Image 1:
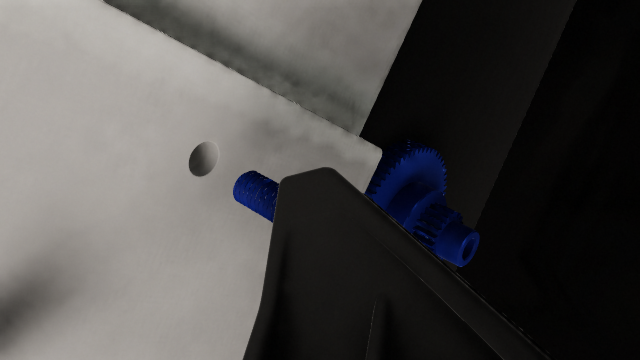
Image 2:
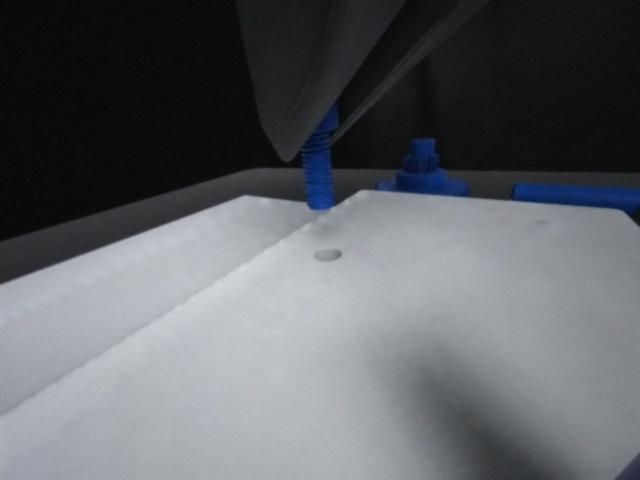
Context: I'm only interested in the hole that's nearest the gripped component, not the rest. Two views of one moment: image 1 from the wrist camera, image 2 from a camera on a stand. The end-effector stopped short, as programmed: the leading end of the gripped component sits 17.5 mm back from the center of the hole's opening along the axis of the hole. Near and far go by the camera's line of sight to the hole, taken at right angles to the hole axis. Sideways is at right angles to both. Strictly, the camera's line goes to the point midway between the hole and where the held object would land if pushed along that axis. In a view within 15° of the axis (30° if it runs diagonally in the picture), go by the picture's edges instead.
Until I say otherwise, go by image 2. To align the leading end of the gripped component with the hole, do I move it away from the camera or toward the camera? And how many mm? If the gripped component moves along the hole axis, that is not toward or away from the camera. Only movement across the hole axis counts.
1.8 mm away
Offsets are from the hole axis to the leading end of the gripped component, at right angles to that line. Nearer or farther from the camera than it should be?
nearer
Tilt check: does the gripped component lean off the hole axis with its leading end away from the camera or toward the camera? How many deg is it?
0 degrees
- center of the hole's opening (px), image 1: (204, 159)
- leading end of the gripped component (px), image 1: (246, 186)
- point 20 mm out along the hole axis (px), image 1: (259, 190)
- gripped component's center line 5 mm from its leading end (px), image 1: (260, 194)
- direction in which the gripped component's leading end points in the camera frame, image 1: [-0.72, -0.37, 0.58]
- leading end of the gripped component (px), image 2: (320, 205)
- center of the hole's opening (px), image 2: (327, 254)
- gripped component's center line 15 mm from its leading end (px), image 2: (315, 152)
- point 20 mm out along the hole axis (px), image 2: (322, 195)
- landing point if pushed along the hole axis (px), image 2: (325, 256)
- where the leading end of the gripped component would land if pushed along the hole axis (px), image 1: (198, 159)
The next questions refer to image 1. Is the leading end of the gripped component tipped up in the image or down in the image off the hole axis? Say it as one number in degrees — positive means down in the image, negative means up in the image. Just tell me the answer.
0
